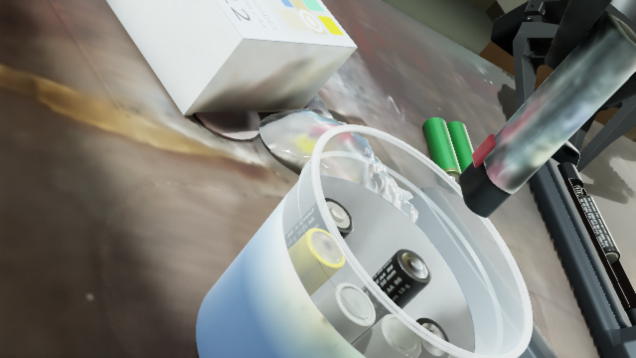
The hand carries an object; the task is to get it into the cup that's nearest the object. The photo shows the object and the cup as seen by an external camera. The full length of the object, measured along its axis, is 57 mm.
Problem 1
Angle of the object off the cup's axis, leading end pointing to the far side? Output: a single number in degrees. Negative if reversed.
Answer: +2.0

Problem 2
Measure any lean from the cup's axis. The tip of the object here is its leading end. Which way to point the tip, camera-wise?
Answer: Toward the camera.

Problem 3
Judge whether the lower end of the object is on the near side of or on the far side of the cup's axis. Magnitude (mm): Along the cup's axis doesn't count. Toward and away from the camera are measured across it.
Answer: 1 mm to the near side

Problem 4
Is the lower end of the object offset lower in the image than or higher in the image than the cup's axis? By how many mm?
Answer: 0 mm
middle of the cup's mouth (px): (428, 233)
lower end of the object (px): (473, 197)
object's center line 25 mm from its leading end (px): (535, 131)
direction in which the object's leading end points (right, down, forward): [-0.53, 0.68, 0.51]

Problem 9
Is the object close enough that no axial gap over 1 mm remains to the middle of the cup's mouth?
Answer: no
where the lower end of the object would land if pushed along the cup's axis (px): (428, 235)
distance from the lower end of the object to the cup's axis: 1 mm
